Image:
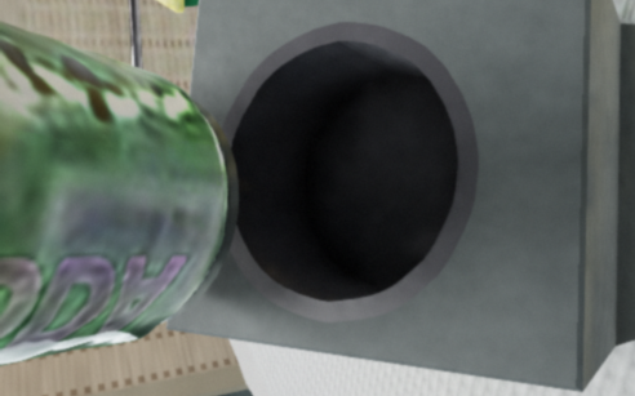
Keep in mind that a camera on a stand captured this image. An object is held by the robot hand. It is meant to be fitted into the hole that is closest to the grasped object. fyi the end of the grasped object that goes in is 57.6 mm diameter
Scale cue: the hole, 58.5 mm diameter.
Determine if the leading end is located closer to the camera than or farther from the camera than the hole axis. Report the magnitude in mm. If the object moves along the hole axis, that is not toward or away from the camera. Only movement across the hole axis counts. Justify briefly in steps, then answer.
Leading end at (141, 205), hole at (333, 168)
Gap along the axis ≈ 18.1 mm
Pushed straight in, it lands at (198, 208)
Its miss has a component of 128.0 px farther from the camera
Scale that way ≈ 3.52 px/mm
Offset = 128.0 / 3.52 = 36.4 mm
Final answer: Farther, 36.4 mm
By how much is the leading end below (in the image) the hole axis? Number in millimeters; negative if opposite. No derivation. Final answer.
12.9
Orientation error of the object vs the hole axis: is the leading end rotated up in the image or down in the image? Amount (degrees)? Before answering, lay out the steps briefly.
Leading end at (141, 205)
20 mm back along its center line: (62, 198)
If it were straight, that would be at (60, 200)
The difference has a component of 1.4 px up in the image
At about 5.3 px/mm, that's 1.4 / 5.3 = 0.3 mm
Its back end leans asin(0.3 / 20) = 1° that way, so its leading end points down in the image
Final answer: Down, 1°
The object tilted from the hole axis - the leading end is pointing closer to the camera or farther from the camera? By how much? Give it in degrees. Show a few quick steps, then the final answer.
If it were straight, the object would be seen about 46° from end-on
It's seen about 45° from end-on
Its back end leans 46 - 45 = 1° closer to the camera, so its leading end points farther from the camera
Final answer: Farther, 1°
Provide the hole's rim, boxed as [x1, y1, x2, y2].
[229, 40, 457, 301]
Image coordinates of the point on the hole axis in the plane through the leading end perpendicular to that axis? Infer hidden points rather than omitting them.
(287, 159)
